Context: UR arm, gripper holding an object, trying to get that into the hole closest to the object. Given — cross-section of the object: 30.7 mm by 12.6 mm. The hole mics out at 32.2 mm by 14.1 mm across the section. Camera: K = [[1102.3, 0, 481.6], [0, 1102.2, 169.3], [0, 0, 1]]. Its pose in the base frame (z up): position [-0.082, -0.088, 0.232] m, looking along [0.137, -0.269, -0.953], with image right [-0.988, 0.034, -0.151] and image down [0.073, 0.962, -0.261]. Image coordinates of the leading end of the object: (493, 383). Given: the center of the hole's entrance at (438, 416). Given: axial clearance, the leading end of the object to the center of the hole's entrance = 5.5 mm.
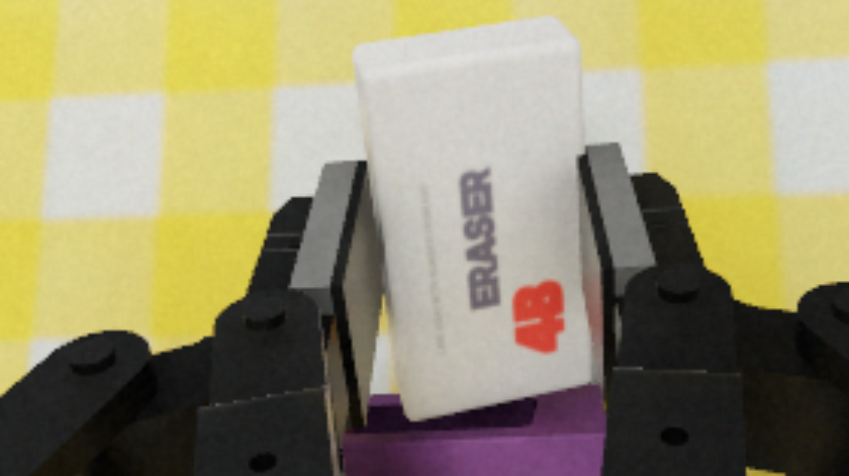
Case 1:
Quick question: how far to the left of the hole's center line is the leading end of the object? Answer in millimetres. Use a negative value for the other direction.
-9.5
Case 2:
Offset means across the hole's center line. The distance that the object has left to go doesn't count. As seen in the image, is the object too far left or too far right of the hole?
Too far right
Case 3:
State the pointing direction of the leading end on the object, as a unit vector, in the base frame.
[0.05, 0.74, -0.67]
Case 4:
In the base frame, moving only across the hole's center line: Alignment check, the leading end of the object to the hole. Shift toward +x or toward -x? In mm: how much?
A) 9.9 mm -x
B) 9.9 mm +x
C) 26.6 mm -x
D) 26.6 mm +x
B
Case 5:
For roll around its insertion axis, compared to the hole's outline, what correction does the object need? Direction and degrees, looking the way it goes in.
Clockwise 19°
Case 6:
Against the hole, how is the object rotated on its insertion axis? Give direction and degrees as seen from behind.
Anticlockwise 19°
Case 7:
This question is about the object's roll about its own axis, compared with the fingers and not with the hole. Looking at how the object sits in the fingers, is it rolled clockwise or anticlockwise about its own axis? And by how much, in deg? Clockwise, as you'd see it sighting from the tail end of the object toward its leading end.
Anticlockwise, 13 degrees
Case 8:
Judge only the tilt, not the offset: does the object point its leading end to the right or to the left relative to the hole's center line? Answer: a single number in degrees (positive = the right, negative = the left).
0
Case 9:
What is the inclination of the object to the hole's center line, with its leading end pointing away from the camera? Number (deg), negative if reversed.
+20
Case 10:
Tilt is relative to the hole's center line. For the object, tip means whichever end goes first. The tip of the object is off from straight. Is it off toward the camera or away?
away
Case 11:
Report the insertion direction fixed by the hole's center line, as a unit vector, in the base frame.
[0.00, 0.93, -0.37]
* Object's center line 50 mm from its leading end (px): (469, 101)
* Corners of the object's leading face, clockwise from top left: (394, 380), (571, 343), (595, 386), (408, 427)
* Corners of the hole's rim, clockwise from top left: (353, 406), (538, 397), (531, 426), (333, 435)
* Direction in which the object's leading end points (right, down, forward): [0.07, 0.89, 0.44]
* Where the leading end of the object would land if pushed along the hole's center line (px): (496, 415)
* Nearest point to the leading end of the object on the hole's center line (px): (435, 384)
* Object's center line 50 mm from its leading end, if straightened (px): (465, 77)
